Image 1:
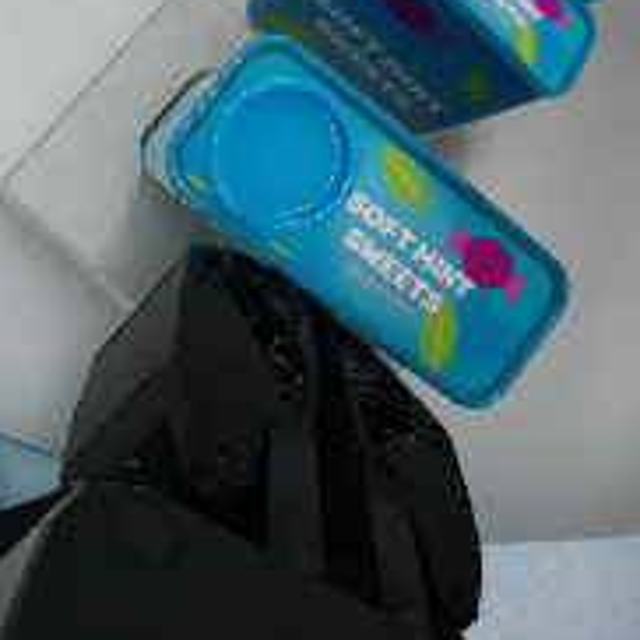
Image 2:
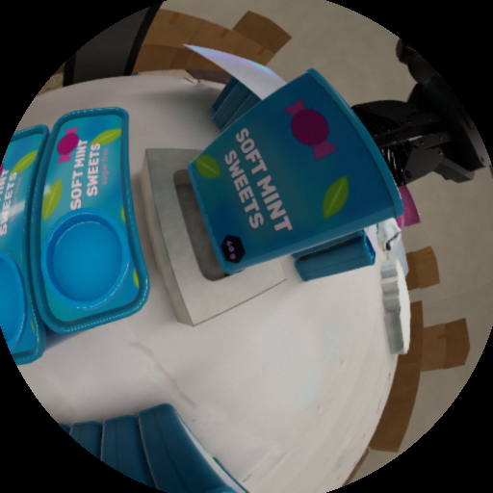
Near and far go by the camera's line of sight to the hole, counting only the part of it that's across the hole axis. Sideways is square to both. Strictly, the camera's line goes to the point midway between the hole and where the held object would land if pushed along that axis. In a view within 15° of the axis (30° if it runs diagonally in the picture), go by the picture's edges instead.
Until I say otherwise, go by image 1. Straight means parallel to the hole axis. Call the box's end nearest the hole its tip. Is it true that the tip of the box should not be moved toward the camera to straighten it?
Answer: No
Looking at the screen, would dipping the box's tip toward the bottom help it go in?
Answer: Yes
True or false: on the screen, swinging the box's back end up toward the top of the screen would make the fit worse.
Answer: False
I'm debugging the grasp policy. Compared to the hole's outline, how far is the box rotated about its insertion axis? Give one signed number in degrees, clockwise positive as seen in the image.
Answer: -2.6°
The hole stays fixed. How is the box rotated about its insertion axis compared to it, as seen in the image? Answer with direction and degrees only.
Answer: counterclockwise 2.6 degrees
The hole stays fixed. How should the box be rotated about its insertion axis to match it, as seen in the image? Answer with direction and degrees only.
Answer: clockwise 2.6 degrees
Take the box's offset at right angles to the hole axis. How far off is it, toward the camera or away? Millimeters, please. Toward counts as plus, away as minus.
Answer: +4.3 mm
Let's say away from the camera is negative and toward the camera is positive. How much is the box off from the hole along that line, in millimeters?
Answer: +4.3 mm
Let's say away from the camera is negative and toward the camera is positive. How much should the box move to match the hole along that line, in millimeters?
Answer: -4.3 mm
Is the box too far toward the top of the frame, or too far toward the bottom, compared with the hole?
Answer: Too far toward the bottom
